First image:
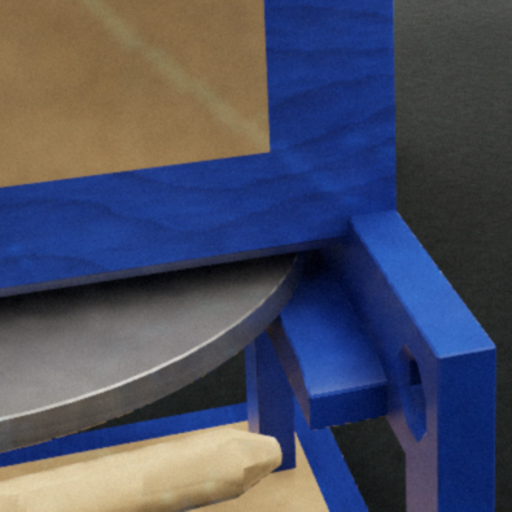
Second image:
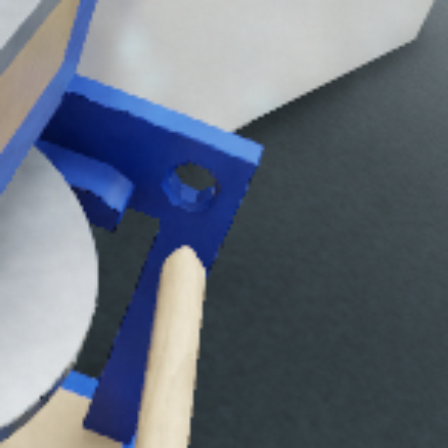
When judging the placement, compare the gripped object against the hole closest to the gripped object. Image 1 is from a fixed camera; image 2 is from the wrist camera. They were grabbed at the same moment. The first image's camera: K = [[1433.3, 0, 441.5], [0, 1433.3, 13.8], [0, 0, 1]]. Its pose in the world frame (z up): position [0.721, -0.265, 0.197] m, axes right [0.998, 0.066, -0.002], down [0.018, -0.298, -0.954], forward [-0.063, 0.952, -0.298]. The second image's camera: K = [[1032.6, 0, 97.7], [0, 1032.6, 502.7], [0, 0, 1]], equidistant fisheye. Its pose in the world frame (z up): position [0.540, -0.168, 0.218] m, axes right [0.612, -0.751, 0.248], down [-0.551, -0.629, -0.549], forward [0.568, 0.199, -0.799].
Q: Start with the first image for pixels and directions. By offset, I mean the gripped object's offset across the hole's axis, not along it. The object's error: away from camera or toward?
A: Toward the camera.
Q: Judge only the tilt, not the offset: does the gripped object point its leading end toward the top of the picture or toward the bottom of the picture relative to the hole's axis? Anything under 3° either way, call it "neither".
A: neither
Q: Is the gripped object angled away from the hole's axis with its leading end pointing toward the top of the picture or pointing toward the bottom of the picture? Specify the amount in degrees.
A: 1.9° up
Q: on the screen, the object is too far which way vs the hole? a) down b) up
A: a
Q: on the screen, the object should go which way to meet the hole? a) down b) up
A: b
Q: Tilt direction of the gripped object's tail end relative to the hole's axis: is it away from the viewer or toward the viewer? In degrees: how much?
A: 8.0° toward
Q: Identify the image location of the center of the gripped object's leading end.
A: (278, 451)
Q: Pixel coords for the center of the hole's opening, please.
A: (412, 392)
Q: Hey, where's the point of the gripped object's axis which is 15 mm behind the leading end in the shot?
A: (161, 480)
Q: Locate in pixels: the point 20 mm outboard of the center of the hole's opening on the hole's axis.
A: (263, 422)
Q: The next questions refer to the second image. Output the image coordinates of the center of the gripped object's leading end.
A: (185, 253)
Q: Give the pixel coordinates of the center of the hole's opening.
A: (191, 186)
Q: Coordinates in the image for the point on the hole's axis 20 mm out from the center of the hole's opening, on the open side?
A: (169, 241)
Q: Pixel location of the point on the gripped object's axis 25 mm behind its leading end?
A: (174, 336)
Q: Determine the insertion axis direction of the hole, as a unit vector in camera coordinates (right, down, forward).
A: [0.28, -0.76, 0.59]
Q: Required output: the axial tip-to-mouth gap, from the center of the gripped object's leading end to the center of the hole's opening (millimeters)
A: 19.0
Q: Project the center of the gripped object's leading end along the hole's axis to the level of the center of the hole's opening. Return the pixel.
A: (204, 200)
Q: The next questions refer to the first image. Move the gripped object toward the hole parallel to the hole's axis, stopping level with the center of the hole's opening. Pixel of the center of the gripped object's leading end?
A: (421, 422)
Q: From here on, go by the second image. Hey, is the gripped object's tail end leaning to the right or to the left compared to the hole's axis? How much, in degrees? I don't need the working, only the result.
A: 7.8° right
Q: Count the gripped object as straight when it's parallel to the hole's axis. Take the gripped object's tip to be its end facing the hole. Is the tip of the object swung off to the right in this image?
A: No.
